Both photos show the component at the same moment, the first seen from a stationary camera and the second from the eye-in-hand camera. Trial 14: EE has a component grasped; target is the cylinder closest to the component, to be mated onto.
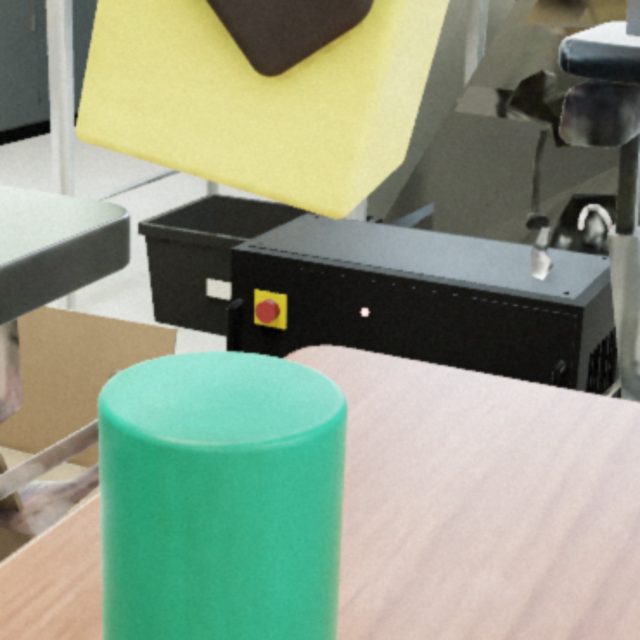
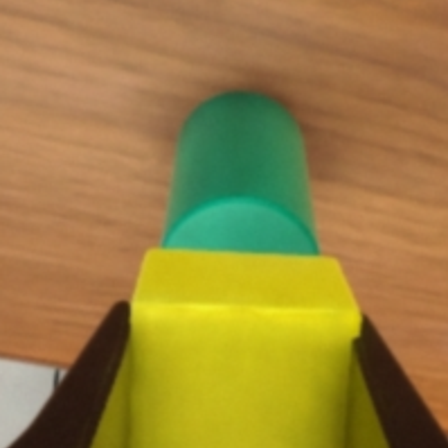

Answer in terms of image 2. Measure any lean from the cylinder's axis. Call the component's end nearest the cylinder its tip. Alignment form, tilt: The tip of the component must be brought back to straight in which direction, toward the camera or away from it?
The tip must be brought back 12.1° toward the camera.

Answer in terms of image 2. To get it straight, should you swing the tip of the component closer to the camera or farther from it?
closer

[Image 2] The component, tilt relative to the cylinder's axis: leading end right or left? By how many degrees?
left, 0.4 deg

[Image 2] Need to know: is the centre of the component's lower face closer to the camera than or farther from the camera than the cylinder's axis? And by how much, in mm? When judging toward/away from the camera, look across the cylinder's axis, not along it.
closer, 2.4 mm

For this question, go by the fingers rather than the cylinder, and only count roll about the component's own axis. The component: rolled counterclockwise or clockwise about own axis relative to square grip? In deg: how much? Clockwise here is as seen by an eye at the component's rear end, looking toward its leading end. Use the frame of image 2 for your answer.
clockwise, 0.6 deg
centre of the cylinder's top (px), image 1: [222, 392]
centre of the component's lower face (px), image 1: [246, 155]
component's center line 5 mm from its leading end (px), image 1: [255, 112]
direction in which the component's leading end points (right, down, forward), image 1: [-0.18, 0.92, 0.34]
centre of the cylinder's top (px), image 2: [239, 274]
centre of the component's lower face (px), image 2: [236, 346]
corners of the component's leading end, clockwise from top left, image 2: [146, 244], [338, 255], [321, 442], [139, 432]
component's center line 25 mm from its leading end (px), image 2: [236, 409]
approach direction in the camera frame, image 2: [0.01, -0.50, 0.87]
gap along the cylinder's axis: 28.7 mm
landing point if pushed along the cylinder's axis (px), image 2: [238, 262]
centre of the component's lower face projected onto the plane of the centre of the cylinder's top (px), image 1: [242, 394]
